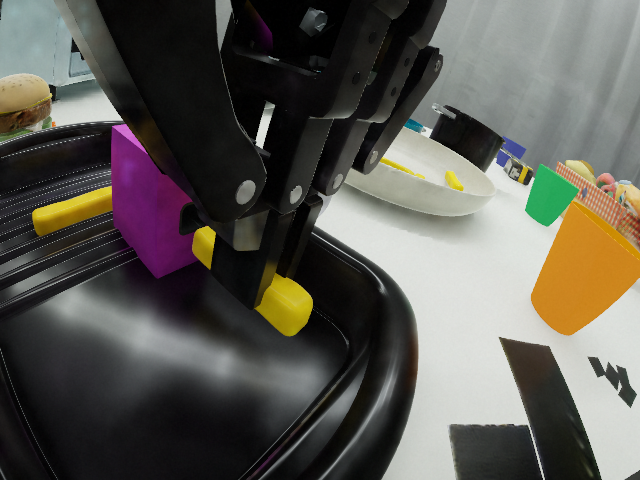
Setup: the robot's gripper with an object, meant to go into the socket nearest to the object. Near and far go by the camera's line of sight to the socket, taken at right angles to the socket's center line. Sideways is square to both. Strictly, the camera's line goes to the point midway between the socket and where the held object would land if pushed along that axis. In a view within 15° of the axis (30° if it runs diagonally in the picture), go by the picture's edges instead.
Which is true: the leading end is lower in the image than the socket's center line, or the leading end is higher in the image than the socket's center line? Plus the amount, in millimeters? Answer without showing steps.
4.1 mm lower
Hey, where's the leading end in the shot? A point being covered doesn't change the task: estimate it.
(200,235)
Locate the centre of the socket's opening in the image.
(194,217)
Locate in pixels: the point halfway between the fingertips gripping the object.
(250,280)
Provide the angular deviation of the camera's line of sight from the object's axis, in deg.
52
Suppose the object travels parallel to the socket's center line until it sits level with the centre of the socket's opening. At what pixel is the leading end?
(186,223)
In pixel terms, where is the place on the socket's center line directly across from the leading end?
(208,228)
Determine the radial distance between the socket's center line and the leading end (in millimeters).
4.2
